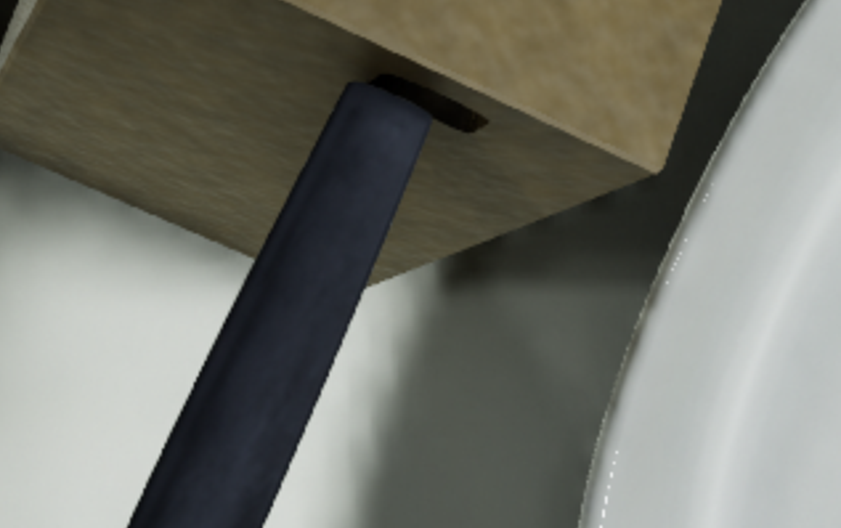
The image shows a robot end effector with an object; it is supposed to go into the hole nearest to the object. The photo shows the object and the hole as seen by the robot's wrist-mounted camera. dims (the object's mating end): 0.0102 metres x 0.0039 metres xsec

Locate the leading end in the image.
[392, 95]
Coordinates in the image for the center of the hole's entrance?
[429, 102]
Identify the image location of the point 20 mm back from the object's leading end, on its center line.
[306, 280]
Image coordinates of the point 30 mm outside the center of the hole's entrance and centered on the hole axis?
[323, 390]
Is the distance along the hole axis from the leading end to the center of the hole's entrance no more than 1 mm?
yes
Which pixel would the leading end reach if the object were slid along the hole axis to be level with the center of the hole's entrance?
[394, 90]
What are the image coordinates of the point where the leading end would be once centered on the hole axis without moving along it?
[427, 108]
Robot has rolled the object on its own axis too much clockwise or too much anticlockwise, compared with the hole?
anticlockwise
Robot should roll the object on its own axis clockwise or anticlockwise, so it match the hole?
clockwise
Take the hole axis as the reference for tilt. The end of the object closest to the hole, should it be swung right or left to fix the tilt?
It should be swung left.
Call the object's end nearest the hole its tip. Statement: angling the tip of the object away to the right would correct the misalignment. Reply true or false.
false
